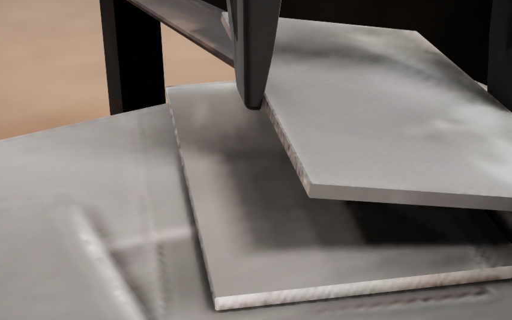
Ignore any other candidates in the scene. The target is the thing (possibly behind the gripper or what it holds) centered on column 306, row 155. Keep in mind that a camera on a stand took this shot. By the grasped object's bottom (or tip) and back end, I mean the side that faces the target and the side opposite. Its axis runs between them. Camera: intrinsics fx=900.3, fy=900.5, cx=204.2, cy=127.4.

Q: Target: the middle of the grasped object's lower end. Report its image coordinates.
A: (375, 98)
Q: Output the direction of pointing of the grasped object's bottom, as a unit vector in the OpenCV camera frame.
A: [-0.13, 0.92, 0.37]
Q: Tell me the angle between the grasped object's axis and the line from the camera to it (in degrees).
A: 72
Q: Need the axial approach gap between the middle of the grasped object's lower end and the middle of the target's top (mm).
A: 13.1
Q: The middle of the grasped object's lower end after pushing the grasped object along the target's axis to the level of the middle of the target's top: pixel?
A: (374, 147)
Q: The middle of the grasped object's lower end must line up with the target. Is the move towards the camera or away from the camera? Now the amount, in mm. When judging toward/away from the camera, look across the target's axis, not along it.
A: 5.1 mm towards
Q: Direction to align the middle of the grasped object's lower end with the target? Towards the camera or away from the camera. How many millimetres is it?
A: 5.1 mm towards
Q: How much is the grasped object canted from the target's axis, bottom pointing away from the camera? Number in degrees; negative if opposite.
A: -3
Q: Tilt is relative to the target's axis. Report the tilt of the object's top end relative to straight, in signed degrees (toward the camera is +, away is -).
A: -3°
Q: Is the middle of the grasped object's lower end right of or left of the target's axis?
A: right
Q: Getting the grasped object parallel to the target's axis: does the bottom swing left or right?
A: right
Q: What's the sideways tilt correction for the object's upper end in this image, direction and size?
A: Left, 10°
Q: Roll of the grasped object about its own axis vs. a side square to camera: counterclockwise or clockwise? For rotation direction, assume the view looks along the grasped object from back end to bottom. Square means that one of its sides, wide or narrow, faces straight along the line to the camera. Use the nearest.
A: counterclockwise
